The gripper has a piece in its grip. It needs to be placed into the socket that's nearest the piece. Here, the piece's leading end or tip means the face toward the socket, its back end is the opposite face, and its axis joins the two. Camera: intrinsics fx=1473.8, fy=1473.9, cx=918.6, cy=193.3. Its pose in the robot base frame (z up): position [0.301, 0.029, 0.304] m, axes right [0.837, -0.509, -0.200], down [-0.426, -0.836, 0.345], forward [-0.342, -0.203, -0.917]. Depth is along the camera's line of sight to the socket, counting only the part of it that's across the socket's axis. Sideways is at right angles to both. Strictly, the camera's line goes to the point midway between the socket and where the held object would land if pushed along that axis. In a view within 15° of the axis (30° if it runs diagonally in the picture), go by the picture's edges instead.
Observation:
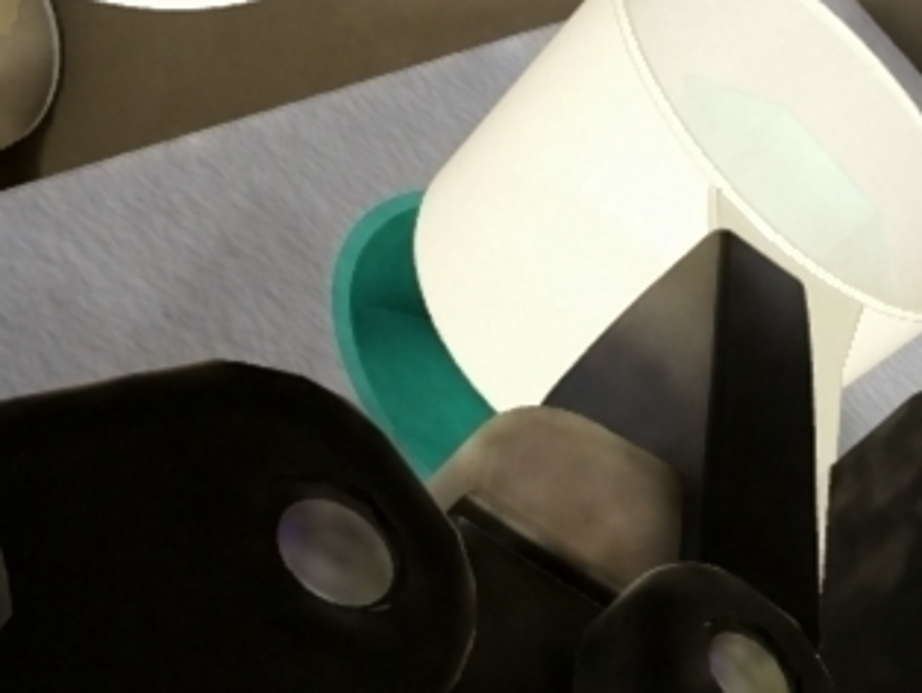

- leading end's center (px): [585, 323]
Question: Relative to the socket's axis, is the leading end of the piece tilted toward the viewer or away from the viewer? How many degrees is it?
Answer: toward, 1°
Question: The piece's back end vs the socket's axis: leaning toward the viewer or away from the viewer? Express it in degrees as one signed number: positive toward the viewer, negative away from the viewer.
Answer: -1
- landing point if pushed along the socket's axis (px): [531, 373]
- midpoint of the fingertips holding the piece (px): [771, 421]
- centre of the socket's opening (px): [541, 368]
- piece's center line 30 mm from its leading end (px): [770, 153]
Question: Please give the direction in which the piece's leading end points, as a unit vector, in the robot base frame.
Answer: [-0.98, -0.22, 0.01]
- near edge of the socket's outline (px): [431, 472]
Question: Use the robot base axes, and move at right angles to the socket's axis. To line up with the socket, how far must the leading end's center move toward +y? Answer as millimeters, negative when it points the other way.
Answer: -0.4
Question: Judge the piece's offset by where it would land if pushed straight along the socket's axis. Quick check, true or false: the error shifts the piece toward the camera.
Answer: True
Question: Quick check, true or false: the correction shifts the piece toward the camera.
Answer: False
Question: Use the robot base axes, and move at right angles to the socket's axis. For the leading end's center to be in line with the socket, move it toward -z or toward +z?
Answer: -z
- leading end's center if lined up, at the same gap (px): [594, 318]
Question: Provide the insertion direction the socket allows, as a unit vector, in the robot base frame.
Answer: [-0.97, -0.23, 0.00]
